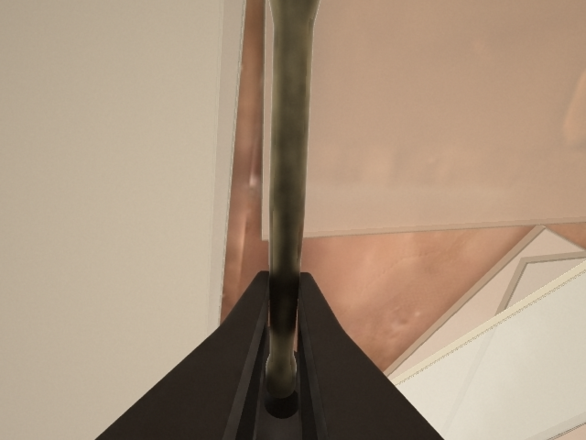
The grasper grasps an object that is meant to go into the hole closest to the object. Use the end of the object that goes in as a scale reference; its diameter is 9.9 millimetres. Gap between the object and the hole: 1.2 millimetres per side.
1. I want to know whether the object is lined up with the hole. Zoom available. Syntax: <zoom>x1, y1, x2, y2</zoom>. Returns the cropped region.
<zoom>210, 280, 370, 440</zoom>
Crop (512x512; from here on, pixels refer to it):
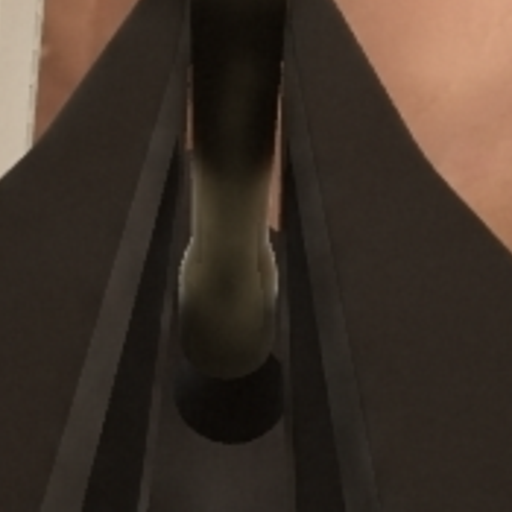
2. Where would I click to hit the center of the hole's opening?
(231, 388)
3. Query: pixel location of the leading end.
(226, 343)
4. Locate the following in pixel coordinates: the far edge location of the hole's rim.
(235, 336)
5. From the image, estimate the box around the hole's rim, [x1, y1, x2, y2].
[173, 336, 288, 444]
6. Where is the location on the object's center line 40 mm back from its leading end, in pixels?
(238, 17)
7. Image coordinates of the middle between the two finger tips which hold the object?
(238, 21)
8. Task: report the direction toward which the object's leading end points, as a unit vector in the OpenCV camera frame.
[-0.04, 0.93, 0.37]
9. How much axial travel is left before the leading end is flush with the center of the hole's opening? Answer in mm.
5.0 mm
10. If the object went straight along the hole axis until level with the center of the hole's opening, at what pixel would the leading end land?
(223, 373)
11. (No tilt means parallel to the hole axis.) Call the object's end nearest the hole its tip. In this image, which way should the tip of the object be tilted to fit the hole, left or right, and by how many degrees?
Left, 2 degrees
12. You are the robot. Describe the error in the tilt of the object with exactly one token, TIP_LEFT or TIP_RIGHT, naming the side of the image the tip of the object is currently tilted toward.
TIP_RIGHT
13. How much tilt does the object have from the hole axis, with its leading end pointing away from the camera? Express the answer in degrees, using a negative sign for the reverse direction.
-7
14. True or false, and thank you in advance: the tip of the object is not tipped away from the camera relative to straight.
True
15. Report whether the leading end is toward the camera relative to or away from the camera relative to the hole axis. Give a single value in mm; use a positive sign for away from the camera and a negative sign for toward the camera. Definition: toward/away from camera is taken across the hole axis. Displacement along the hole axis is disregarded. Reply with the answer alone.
1.6
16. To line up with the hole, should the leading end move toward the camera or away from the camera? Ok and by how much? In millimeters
Toward, 1.6 mm
